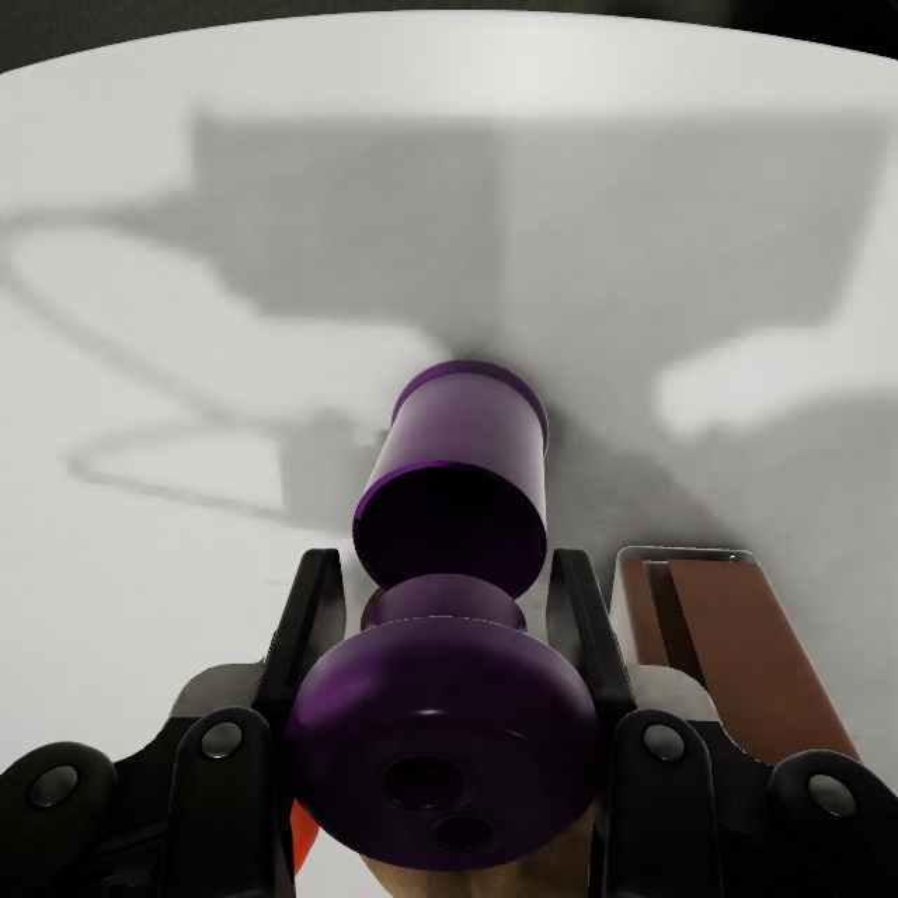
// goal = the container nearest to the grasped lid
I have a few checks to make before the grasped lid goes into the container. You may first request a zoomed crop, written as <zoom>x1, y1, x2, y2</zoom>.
<zoom>190, 358, 730, 898</zoom>
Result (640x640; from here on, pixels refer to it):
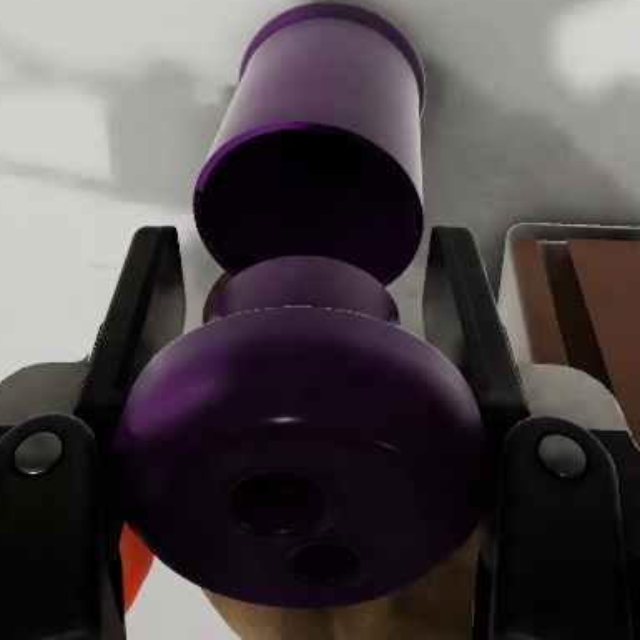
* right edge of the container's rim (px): (413, 240)
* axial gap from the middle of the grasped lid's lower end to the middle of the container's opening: 25.0 mm
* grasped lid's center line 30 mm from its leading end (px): (299, 530)
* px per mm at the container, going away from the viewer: 4.3
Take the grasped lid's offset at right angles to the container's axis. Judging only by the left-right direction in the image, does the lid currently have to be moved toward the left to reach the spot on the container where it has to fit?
Yes
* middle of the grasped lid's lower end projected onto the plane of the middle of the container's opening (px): (321, 224)
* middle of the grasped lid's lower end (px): (304, 328)
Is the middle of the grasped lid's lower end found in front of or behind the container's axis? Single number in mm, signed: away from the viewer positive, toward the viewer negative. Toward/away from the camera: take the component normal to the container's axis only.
0.0
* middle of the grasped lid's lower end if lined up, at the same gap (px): (286, 325)
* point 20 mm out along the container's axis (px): (291, 301)
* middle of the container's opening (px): (306, 221)
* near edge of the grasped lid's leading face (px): (317, 256)
